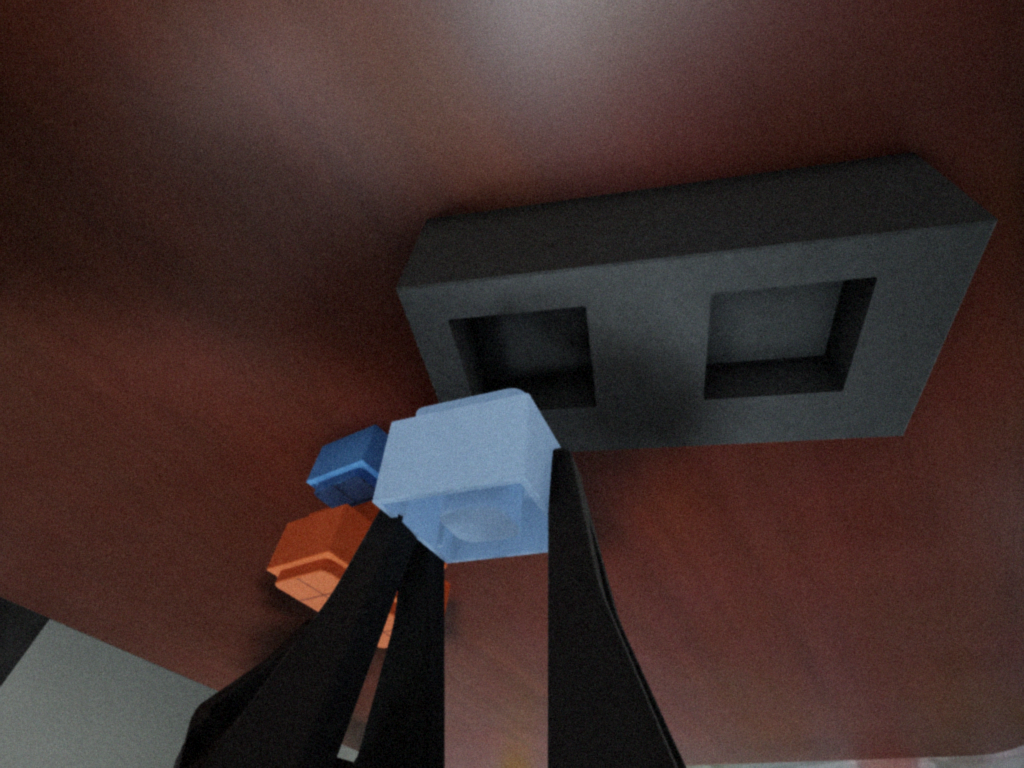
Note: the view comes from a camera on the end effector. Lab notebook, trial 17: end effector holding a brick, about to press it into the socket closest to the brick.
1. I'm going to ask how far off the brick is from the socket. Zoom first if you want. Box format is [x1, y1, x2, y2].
[310, 150, 700, 540]
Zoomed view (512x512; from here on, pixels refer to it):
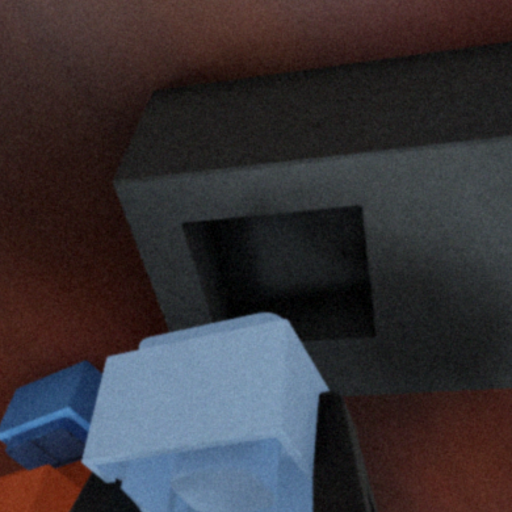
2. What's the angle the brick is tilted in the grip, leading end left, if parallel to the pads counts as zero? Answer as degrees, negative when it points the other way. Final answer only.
0
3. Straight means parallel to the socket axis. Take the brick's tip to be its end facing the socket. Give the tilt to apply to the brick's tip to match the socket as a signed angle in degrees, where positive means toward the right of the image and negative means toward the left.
+3°
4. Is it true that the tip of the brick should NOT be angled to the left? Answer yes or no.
yes
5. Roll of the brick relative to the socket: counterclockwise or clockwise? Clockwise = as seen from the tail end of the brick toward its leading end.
counterclockwise
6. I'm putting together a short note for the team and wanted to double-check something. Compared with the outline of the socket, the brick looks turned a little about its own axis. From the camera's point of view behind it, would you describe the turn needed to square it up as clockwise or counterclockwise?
Clockwise
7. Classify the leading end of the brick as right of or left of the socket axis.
left
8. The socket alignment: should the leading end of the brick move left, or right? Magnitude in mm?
right, 6.9 mm
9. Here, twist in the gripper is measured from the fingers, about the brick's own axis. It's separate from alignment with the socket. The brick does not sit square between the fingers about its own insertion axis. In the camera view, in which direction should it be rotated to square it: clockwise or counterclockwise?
Clockwise
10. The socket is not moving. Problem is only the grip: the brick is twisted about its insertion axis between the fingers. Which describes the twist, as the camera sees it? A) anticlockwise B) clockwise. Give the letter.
A
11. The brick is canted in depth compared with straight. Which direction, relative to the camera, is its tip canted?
Toward the camera
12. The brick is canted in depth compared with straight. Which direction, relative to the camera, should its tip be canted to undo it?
Away from the camera
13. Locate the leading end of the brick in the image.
(235, 367)
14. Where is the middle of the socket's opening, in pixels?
(284, 283)
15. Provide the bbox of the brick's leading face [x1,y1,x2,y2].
[132, 306, 330, 416]
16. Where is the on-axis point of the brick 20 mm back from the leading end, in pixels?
(225, 471)
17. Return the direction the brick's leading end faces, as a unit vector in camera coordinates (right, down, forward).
[0.05, -0.77, 0.64]
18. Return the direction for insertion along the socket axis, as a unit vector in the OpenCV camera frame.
[0.09, -0.68, 0.73]
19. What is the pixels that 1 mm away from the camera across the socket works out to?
3.8
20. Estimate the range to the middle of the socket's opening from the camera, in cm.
14.2 cm
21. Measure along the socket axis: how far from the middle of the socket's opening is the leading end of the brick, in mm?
23.9 mm
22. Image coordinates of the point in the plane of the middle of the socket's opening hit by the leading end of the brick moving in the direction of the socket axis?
(250, 279)
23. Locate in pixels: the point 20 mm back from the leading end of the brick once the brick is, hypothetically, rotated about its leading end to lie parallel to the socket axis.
(219, 462)
